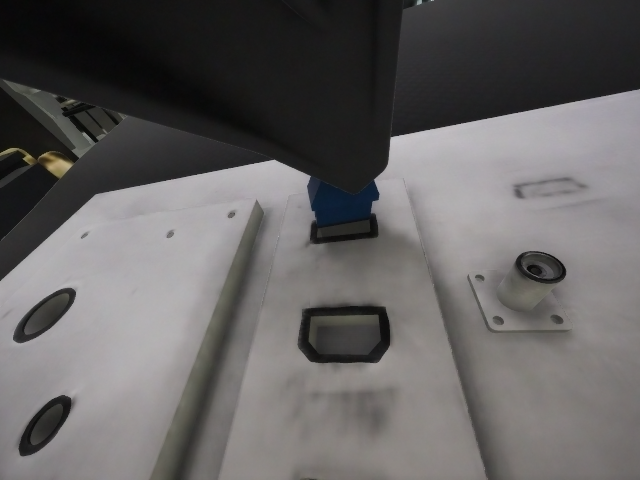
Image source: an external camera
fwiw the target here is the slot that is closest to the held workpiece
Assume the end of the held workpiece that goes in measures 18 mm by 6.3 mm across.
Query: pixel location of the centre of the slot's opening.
(342,227)

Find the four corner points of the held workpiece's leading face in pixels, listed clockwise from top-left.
(314,215), (364,206), (369,219), (317,228)

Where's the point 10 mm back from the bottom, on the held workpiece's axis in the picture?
(342,195)

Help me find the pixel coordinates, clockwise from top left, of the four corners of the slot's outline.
(317,223), (368,217), (370,232), (316,237)

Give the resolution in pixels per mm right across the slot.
2.8

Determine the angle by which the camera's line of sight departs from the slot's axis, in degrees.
44°

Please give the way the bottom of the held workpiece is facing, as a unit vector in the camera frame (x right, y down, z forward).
[0.06, 0.59, 0.80]

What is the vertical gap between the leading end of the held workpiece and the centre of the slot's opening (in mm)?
4.5 mm

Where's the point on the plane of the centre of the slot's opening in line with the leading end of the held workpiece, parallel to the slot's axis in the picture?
(343,226)

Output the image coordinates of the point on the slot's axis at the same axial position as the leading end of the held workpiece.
(340,218)

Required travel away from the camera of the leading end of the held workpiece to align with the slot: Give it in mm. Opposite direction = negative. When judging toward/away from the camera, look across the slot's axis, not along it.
-0.5

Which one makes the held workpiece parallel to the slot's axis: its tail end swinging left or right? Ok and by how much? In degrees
Left, 9°

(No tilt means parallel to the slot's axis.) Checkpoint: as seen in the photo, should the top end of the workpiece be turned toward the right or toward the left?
left

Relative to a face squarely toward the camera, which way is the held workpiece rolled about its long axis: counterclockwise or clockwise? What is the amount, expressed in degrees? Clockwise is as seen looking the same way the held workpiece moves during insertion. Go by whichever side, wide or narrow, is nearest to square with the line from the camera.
Counterclockwise, 14°

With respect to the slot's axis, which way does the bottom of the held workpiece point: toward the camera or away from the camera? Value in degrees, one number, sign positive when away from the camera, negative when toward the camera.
+6

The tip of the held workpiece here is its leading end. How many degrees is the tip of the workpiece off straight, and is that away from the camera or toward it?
6°, away from the camera

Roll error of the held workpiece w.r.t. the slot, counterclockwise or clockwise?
Counterclockwise

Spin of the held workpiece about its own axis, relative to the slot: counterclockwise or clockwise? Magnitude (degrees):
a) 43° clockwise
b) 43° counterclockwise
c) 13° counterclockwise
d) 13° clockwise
c
